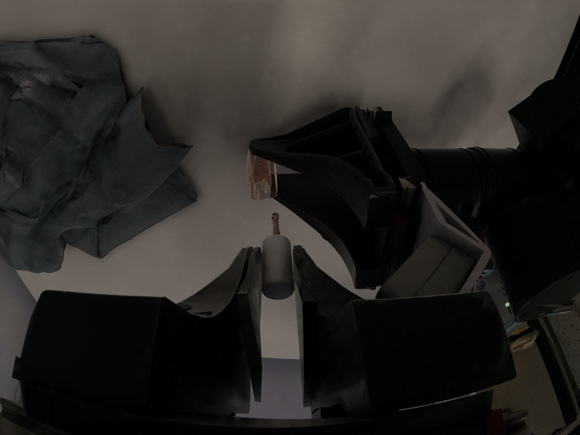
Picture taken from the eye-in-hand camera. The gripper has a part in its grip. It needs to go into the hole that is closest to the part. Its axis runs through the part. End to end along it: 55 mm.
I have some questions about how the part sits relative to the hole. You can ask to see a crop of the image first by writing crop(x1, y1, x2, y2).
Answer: crop(210, 140, 340, 270)
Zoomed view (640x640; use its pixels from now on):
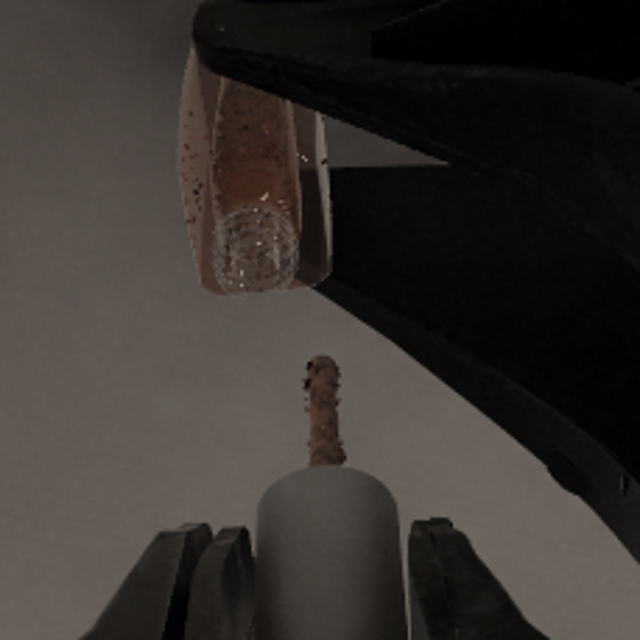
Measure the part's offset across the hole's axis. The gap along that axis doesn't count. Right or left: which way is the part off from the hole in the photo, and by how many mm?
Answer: Right, 8.6 mm
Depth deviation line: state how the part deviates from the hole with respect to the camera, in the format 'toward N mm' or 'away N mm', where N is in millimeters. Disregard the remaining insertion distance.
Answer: toward 8.2 mm
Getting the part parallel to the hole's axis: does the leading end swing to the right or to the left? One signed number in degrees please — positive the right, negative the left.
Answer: 1
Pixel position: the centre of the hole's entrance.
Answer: x=254, y=272
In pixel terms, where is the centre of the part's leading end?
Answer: x=321, y=364
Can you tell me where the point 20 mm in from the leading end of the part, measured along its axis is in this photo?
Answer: x=325, y=484
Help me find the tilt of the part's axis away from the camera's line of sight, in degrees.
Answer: 40
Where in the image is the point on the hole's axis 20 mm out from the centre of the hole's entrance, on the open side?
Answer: x=249, y=370
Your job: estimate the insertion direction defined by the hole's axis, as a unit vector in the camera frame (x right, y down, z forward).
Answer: [-0.04, -0.67, 0.75]
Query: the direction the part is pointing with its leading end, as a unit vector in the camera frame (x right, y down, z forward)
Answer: [-0.06, -0.64, 0.76]
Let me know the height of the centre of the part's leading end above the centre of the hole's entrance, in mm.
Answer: 28.2
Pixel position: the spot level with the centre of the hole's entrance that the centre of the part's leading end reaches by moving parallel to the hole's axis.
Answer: x=320, y=224
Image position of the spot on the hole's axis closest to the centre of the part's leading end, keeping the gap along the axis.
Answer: x=247, y=415
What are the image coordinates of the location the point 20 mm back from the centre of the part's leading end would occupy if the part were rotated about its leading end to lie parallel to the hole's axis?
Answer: x=322, y=487
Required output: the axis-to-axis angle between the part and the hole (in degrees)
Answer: 2
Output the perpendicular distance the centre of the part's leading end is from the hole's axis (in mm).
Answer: 11.9
